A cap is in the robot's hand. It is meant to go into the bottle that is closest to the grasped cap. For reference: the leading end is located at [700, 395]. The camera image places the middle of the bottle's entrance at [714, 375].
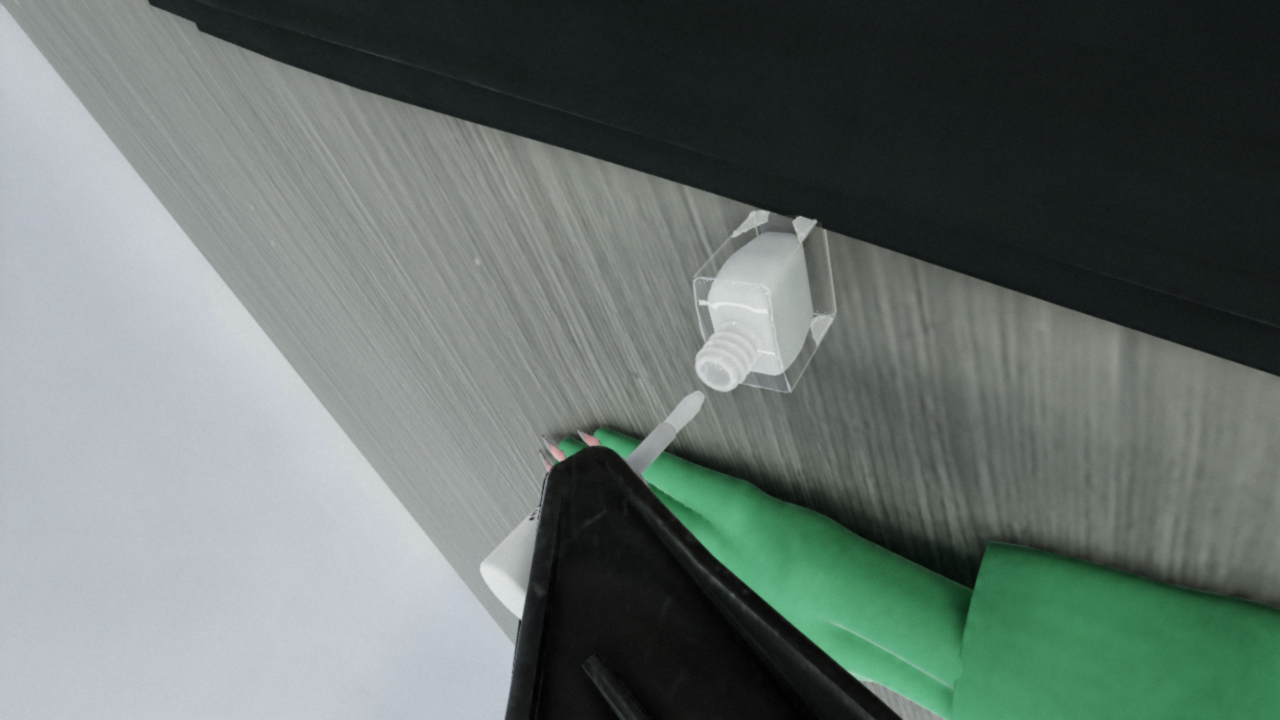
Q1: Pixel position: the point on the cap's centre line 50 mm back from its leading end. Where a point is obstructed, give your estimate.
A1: [541, 566]
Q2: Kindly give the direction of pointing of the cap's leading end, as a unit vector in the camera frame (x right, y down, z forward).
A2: [0.61, -0.58, 0.54]
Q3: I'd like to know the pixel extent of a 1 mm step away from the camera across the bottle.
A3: 2.7
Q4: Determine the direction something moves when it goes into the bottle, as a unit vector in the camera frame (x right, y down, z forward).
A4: [0.53, -0.63, 0.56]
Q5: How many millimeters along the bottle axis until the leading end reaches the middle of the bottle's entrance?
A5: 6.5 mm
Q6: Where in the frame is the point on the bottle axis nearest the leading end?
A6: [700, 394]
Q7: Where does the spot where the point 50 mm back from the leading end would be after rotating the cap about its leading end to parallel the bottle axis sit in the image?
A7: [562, 584]
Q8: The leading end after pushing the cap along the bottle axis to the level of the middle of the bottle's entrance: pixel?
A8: [714, 375]
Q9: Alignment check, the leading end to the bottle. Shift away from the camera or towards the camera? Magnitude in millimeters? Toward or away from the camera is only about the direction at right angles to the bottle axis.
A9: towards, 0.2 mm
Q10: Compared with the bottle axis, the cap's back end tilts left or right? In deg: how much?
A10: left, 6°
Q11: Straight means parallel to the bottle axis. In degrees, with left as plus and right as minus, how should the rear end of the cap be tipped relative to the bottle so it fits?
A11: -6°
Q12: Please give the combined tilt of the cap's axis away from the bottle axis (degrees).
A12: 6°
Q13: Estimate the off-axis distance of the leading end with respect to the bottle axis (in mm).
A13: 0.2 mm
